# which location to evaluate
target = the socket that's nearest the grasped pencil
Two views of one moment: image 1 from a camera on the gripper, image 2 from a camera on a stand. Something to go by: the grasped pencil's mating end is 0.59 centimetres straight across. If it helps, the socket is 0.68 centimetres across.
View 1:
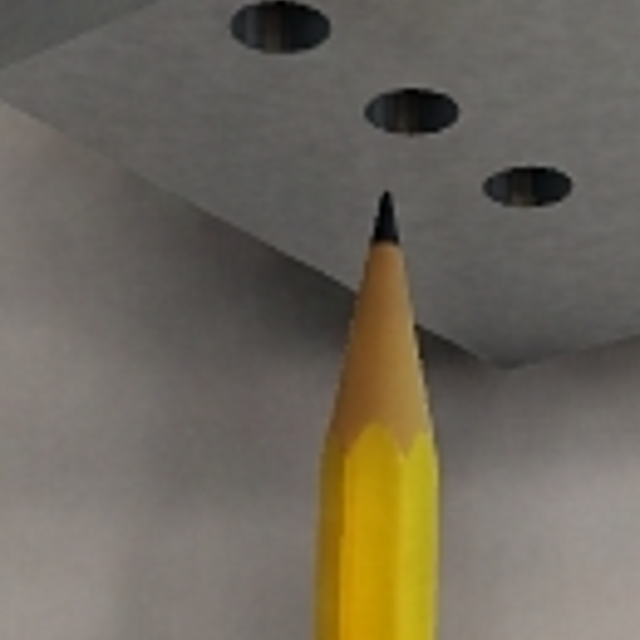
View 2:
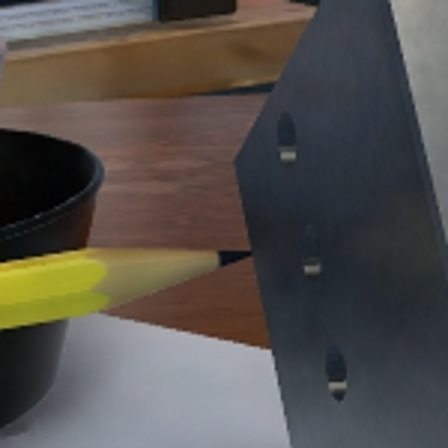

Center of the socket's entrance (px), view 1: x=412, y=112
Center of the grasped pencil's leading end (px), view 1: x=386, y=190
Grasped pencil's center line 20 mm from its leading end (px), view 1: x=378, y=469
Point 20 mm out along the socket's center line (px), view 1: x=411, y=374
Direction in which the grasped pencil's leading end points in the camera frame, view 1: [0.03, -0.91, 0.41]
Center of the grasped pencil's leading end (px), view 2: x=253, y=253
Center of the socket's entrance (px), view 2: x=311, y=253
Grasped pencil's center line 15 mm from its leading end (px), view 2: x=127, y=274
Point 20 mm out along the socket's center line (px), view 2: x=142, y=270
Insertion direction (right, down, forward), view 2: [0.99, -0.11, 0.11]
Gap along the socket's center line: 6.3 mm
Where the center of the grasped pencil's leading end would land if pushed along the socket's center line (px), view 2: x=306, y=247
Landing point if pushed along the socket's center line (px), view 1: x=387, y=111

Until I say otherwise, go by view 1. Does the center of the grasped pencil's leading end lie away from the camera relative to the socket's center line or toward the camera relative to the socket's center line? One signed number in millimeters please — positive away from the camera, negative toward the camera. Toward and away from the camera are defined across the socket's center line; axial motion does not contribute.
-0.2

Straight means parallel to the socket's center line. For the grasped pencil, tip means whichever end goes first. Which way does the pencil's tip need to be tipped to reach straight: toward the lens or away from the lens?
Away from the lens, by 4°.

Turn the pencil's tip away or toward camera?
away

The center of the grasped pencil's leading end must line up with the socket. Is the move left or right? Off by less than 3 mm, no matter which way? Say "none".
none

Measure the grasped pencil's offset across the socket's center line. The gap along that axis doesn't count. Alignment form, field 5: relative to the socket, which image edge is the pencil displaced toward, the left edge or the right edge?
Left edge

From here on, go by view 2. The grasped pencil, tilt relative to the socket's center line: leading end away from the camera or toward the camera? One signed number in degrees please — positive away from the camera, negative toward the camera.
-2

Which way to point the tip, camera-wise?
Away from the camera.
